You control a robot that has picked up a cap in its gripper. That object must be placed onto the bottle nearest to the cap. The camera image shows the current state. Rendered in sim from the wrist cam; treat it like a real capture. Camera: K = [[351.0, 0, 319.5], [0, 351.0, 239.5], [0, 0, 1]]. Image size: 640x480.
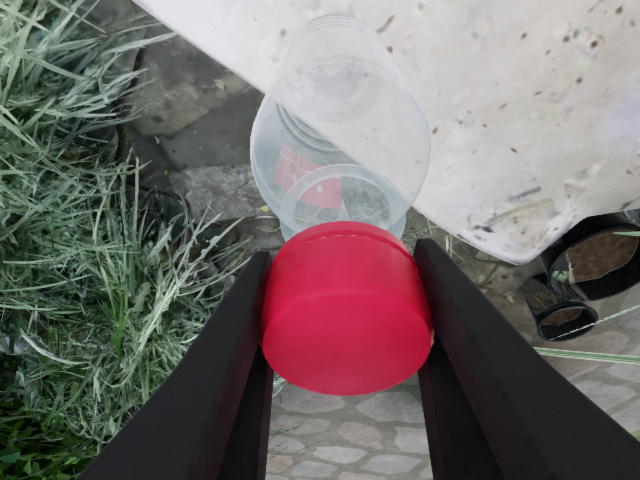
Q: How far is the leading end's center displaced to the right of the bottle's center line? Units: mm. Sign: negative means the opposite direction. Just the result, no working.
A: -0.5
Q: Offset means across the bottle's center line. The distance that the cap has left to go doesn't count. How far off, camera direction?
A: 0.8 mm too far from the camera.
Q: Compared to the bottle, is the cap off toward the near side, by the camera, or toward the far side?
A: Toward the far side, 0.8 mm.
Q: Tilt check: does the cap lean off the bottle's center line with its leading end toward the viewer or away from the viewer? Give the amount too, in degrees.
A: Away, 2°
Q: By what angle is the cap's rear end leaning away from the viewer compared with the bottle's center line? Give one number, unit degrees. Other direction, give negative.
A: -2
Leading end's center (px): (342, 282)
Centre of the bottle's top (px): (344, 264)
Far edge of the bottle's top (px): (345, 301)
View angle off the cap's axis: 43°
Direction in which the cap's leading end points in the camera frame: [0.02, -0.58, 0.81]
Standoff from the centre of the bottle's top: 4.8 mm
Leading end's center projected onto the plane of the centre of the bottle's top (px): (342, 267)
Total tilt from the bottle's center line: 2°
